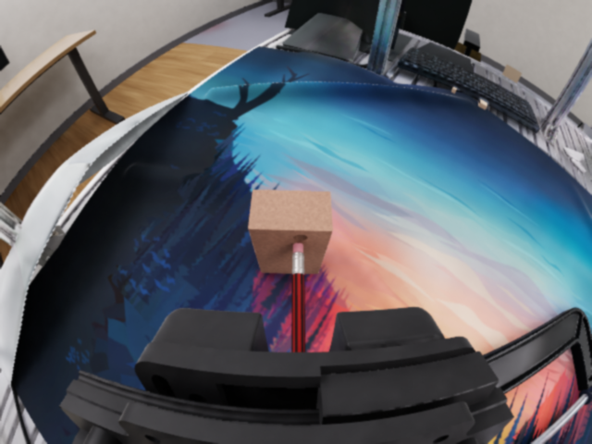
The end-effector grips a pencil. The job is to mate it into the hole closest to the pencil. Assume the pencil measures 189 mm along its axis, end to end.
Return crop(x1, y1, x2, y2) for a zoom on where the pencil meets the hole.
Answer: crop(250, 200, 350, 300)
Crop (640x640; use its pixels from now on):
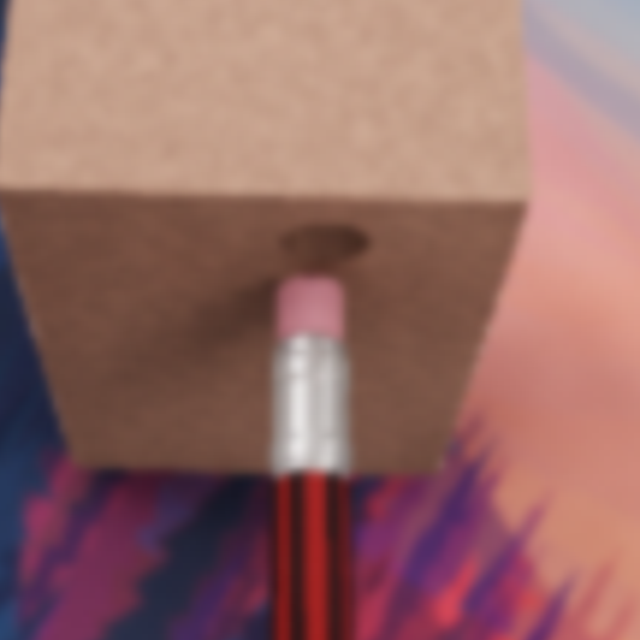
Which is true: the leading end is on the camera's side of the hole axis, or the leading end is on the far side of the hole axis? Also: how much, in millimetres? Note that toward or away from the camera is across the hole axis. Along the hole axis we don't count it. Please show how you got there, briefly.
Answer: Leading end at [310, 286], hole at [325, 242]
Gap along the axis ≈ 1.0 mm
Pushed straight in, it lands at [310, 277]
Its miss has a component of 34.6 px away from the camera
Scale that way ≈ 3.98 px/mm
Offset = 34.6 / 3.98 = 8.7 mm
So: 8.7 mm to the far side
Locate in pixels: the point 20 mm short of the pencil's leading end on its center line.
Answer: [311, 462]
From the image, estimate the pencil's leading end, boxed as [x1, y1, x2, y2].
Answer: [277, 272, 343, 299]
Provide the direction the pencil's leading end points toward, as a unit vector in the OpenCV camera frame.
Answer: [0.00, -0.88, 0.48]
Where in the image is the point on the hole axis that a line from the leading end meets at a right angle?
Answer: [325, 251]
